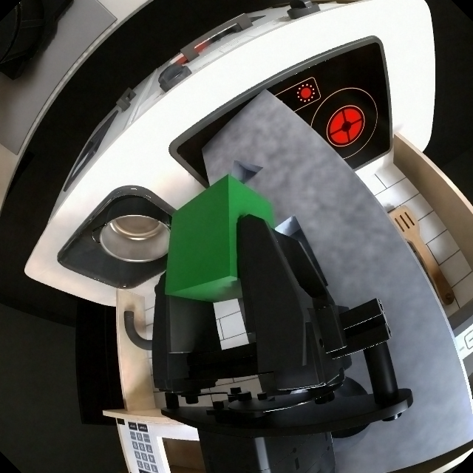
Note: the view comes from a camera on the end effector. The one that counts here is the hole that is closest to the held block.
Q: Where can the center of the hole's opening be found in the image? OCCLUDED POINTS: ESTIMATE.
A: (276, 267)
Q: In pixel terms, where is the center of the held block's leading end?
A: (242, 255)
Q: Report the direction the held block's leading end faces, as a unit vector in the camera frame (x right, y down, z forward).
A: [0.68, 0.31, 0.66]
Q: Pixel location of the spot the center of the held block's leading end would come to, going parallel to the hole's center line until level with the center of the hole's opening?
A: (273, 267)
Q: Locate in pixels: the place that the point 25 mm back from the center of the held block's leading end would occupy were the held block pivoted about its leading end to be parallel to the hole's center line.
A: (197, 238)
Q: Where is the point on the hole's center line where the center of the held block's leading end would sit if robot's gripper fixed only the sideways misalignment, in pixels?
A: (245, 256)
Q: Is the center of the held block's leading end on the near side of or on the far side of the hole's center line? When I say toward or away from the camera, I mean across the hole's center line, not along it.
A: far side
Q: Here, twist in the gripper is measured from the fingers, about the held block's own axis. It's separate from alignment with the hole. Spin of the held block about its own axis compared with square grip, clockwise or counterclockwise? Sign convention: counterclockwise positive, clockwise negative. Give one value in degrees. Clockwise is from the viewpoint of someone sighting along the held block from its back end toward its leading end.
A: -10
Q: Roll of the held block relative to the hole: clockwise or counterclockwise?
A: clockwise
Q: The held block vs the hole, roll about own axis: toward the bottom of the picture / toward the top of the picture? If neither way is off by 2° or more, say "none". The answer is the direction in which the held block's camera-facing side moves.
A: down
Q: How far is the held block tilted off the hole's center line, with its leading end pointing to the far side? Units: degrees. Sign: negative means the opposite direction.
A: -1
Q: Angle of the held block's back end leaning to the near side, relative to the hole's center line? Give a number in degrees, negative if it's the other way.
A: -1
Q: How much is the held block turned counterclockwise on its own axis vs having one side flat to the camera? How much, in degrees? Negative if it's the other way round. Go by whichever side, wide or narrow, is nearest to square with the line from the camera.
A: 31
